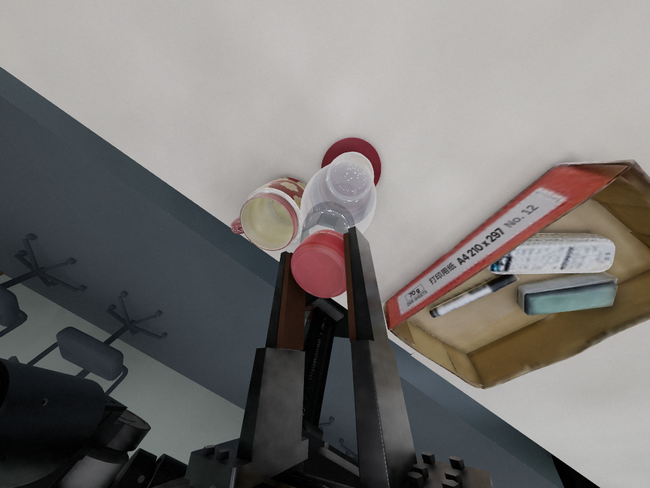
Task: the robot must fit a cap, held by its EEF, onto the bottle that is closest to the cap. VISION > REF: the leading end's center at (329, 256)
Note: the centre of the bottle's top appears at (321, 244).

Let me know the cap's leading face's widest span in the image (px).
58
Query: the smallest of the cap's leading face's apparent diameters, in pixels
48
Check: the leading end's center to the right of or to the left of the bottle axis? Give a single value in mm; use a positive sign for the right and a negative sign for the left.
6.3
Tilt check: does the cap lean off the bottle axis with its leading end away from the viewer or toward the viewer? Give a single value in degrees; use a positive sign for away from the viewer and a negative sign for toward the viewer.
0
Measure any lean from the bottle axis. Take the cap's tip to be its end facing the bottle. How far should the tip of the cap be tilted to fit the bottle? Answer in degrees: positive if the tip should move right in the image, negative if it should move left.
-8°
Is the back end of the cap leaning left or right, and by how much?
Left, 8°
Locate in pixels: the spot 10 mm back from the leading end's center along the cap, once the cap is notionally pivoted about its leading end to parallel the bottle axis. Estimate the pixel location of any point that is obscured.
(326, 266)
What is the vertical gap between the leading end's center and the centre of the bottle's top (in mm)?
5.6
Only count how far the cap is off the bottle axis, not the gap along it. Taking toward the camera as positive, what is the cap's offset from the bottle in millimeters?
-2.1 mm
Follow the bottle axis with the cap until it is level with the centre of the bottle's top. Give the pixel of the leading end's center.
(331, 251)
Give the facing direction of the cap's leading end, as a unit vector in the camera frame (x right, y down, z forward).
[0.31, -0.41, 0.85]
